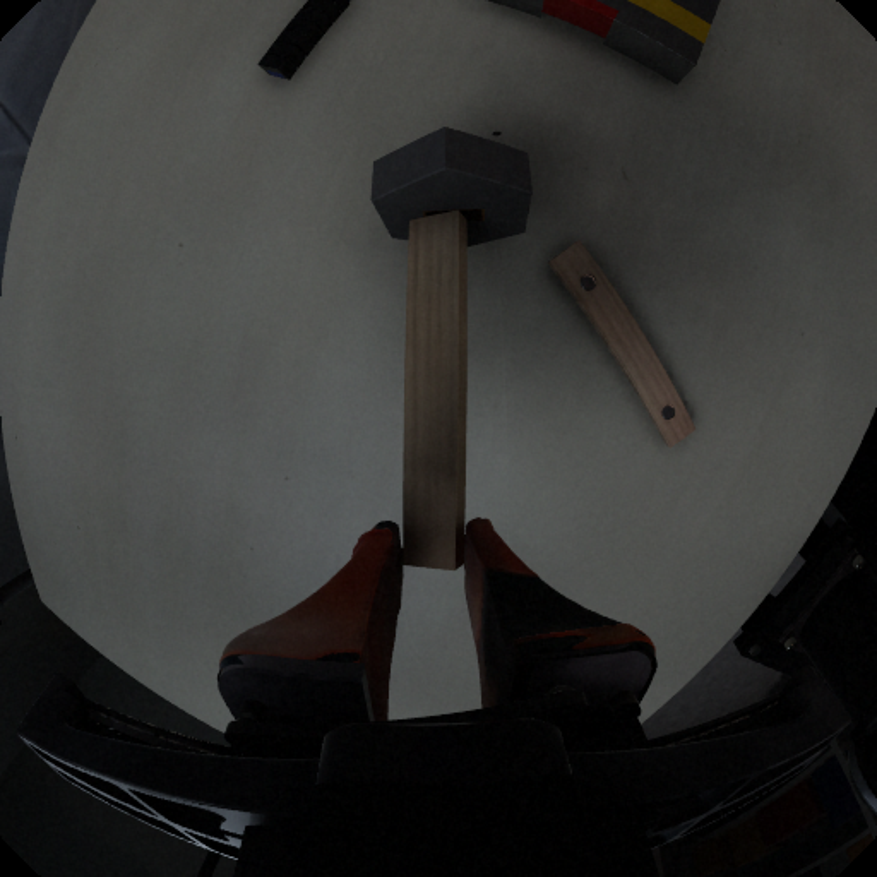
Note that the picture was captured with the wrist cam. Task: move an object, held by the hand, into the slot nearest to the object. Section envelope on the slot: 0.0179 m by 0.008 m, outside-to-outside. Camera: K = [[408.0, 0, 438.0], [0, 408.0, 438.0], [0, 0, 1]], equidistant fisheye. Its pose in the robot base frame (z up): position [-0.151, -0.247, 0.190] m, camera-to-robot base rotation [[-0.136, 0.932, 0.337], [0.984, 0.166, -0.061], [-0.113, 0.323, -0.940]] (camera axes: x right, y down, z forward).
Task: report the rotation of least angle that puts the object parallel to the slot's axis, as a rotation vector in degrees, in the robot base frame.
[0, 1, 1]
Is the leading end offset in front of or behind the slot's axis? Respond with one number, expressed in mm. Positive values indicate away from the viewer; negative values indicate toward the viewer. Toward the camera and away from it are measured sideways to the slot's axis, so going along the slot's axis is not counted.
-0.2
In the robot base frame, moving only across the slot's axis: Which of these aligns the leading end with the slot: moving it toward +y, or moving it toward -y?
+y
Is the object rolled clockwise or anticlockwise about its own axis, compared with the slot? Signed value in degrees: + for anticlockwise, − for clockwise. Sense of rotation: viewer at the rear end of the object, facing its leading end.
18
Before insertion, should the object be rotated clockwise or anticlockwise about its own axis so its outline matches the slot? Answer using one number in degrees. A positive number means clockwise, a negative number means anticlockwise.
18
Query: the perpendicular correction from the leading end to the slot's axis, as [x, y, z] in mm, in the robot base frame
[-0.7, 5.2, -0.7]
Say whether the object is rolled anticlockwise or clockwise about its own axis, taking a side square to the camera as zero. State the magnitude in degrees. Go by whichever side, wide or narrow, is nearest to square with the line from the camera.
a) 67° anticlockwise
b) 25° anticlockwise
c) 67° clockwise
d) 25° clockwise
b
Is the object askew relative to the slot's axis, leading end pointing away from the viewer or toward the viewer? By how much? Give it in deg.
Away, 1°
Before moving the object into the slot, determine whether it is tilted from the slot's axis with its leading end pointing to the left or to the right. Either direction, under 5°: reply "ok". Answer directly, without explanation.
ok
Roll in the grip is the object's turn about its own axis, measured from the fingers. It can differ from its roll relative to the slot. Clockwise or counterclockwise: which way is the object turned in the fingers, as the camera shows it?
counterclockwise
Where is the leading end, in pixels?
(437, 219)
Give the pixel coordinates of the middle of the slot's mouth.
(454, 216)
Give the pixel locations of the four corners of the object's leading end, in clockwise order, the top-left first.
(408, 220), (458, 209), (467, 219), (419, 229)
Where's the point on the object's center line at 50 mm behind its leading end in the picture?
(436, 370)
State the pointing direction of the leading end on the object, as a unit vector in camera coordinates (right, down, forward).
[0.01, -1.00, -0.01]
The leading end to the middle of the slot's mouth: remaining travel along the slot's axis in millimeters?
1.3 mm
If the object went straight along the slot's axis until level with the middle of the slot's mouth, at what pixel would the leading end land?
(437, 216)
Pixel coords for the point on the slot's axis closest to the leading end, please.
(454, 219)
